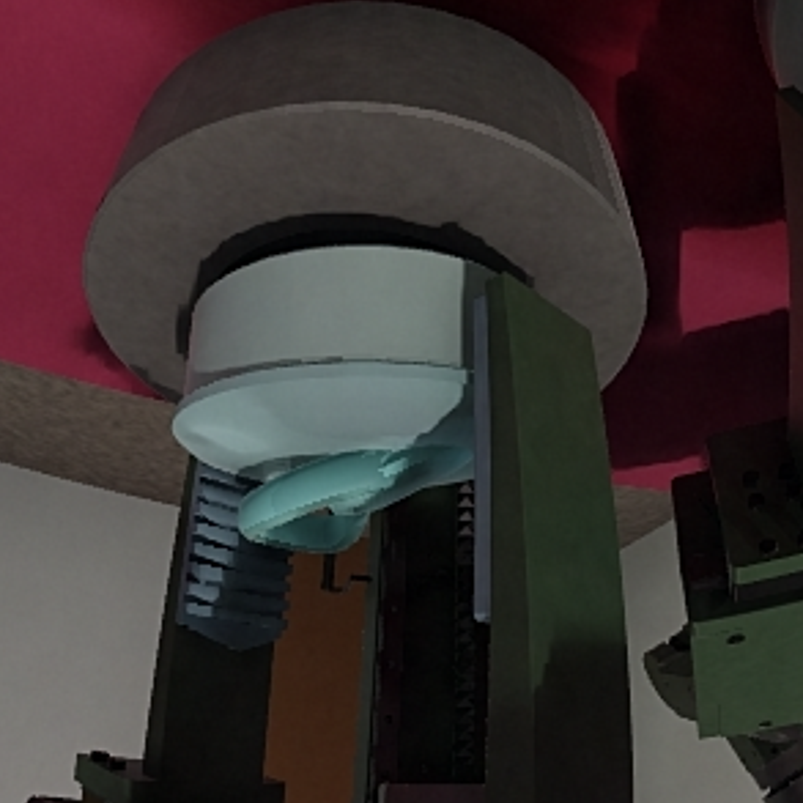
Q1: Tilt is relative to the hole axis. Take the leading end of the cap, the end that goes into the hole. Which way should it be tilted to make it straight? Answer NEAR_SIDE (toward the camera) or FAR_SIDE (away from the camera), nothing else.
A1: FAR_SIDE

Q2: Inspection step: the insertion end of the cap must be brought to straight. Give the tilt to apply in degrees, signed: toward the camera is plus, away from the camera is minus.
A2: -11°

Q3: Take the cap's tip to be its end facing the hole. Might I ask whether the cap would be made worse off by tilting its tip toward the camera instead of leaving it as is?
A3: Yes

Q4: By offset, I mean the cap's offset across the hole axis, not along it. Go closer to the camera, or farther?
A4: Farther.

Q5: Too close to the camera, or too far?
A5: Too close.

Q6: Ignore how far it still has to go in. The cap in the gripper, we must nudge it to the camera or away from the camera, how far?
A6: Away from the camera, 14 mm.

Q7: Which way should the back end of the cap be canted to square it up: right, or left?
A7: It should be canted left.
